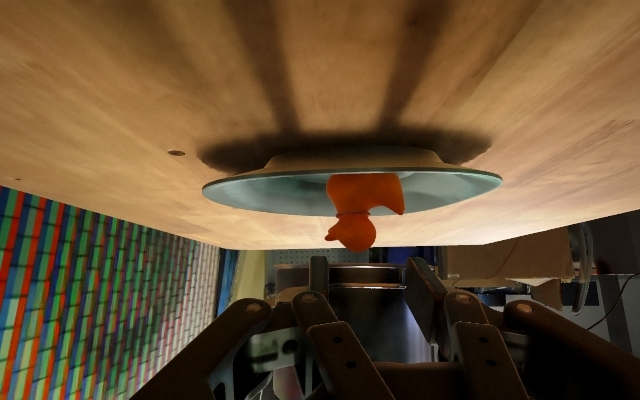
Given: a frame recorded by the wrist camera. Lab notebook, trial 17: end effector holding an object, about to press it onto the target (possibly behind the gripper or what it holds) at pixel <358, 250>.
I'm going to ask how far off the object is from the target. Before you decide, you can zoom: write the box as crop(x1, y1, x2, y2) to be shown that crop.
crop(210, 130, 480, 400)
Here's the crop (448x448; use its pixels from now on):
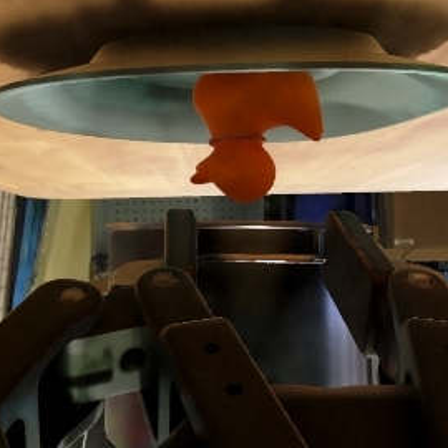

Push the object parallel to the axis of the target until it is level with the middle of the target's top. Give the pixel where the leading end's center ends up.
[233, 199]

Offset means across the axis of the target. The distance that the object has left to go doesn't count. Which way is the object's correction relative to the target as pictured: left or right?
Right

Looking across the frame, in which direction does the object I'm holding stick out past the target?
To the left.

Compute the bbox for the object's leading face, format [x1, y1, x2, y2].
[103, 219, 371, 230]

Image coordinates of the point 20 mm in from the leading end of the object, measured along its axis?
[235, 282]

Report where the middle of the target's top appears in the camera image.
[245, 199]

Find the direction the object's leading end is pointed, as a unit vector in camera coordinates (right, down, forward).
[0.00, -0.98, 0.22]

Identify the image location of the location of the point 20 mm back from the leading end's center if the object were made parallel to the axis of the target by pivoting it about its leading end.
[237, 282]

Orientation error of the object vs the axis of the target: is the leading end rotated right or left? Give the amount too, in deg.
1° right

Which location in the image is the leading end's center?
[234, 225]

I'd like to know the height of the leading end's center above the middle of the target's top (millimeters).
9.6
